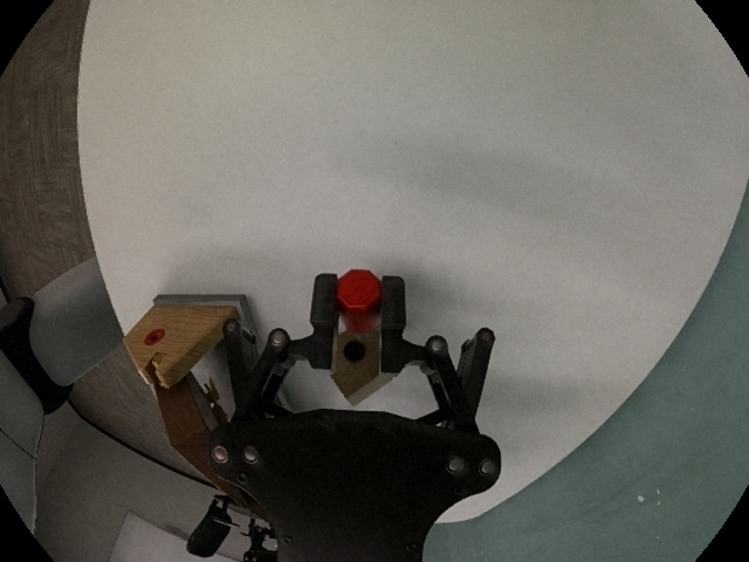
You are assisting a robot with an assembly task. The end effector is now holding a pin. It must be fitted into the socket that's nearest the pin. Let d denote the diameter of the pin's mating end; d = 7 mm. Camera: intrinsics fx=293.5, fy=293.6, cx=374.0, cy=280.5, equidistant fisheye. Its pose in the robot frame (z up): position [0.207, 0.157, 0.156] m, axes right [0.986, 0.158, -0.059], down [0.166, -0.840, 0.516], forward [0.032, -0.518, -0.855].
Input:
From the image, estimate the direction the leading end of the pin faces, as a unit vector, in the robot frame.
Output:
[0.08, -0.85, -0.52]
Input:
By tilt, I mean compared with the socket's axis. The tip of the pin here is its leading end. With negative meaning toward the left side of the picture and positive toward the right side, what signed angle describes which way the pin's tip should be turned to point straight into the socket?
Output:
+3°
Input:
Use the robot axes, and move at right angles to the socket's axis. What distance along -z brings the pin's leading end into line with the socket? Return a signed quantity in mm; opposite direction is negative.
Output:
-4.0
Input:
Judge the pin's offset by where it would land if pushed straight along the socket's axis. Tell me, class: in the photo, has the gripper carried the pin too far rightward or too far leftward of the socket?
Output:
It has carried it too far rightward.
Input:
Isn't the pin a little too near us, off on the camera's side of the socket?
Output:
No
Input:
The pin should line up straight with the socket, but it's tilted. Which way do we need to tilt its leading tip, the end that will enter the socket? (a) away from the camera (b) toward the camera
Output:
b
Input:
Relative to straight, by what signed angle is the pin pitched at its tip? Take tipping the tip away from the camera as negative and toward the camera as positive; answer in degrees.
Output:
-8°
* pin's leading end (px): [361, 334]
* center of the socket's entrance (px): [354, 350]
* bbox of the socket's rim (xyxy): [343, 340, 365, 361]
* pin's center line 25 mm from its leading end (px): [360, 318]
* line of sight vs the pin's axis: 17 degrees
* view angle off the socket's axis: 21 degrees
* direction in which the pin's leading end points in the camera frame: [-0.02, 0.46, 0.89]
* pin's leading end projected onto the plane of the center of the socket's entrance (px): [364, 343]
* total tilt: 8 degrees
